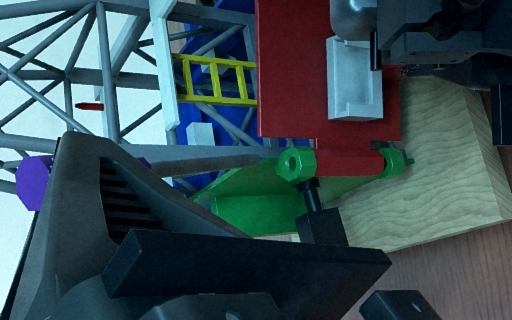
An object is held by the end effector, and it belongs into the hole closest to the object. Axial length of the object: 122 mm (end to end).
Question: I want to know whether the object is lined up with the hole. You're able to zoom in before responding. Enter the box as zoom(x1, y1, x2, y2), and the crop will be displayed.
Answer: zoom(210, 80, 370, 240)
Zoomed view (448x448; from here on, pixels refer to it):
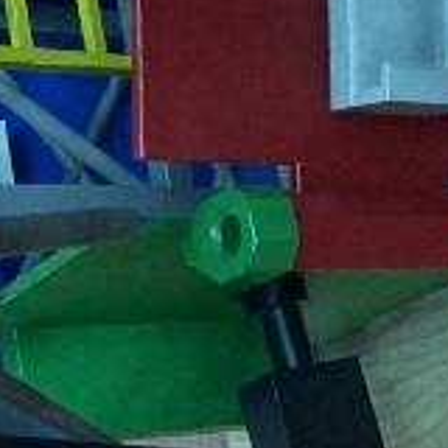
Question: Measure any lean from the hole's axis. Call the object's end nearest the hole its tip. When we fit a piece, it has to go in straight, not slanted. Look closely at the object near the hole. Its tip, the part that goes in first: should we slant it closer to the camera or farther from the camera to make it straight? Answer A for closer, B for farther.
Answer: A
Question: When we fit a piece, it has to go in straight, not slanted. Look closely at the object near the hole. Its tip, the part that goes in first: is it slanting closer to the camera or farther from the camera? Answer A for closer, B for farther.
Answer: B
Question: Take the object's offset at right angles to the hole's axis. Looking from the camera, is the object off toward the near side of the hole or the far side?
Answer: Near side
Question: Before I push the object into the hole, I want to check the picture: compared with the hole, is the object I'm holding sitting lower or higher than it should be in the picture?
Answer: higher
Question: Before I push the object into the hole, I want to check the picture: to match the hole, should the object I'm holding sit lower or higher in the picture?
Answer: lower
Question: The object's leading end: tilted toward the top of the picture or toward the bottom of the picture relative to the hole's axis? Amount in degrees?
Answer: 3 degrees up
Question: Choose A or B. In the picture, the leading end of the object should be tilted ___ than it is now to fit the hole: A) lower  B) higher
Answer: A
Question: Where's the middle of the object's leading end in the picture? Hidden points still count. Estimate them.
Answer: (141, 221)
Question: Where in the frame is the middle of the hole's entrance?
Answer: (225, 234)
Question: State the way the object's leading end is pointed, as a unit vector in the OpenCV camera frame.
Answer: [0.52, -0.06, 0.85]
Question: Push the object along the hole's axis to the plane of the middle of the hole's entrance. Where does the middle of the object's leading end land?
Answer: (236, 221)
